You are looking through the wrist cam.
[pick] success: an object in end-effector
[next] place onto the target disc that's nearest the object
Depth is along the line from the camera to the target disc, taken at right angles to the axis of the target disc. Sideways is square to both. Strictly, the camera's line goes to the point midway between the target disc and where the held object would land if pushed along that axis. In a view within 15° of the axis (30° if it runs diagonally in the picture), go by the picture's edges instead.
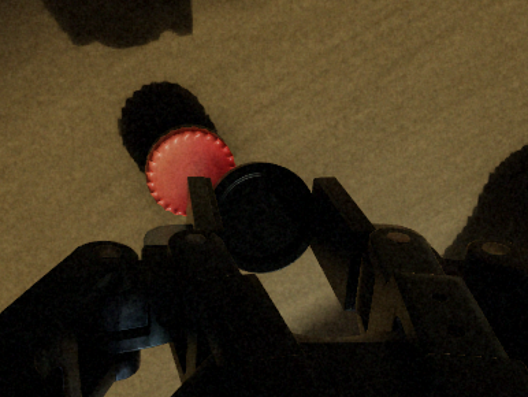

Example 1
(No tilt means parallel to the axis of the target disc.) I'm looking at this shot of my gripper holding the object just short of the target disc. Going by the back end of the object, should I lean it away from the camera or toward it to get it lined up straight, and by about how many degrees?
Away from the camera, 13°
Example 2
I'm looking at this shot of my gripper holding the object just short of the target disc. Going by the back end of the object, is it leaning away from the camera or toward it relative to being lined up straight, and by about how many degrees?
Toward the camera, 13°
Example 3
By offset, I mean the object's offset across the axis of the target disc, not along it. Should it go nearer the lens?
Yes
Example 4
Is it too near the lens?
No
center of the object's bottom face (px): [257, 215]
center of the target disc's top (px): [191, 174]
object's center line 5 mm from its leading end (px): [261, 217]
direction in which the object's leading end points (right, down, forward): [-0.04, -0.06, 1.00]
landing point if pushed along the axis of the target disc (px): [234, 179]
